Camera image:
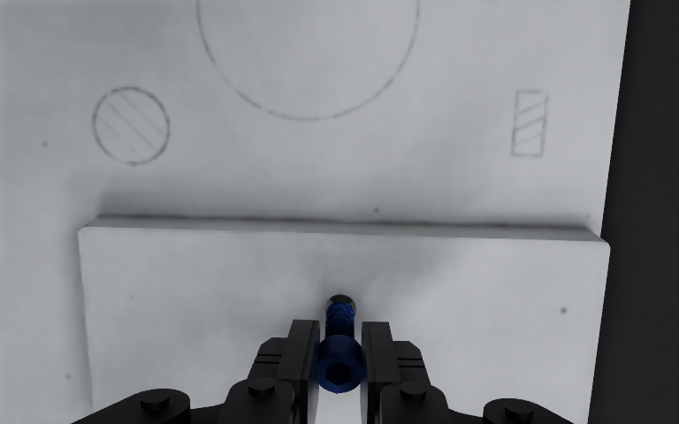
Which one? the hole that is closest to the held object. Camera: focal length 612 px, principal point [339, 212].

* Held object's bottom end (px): [340, 312]
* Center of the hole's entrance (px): [340, 309]
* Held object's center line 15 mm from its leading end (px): [339, 342]
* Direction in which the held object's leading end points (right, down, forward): [0.01, -0.39, 0.92]
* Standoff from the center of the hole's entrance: 1.9 mm
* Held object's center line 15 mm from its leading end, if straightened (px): [338, 334]
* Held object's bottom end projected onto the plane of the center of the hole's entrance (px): [340, 309]
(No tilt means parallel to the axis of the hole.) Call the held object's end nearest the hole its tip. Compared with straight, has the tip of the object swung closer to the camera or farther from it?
closer
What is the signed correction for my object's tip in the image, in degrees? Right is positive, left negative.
2°
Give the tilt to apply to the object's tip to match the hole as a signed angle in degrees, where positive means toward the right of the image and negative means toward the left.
+2°
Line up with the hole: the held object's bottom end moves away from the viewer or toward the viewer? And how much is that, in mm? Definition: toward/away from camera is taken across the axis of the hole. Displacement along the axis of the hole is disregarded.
0.1 mm toward
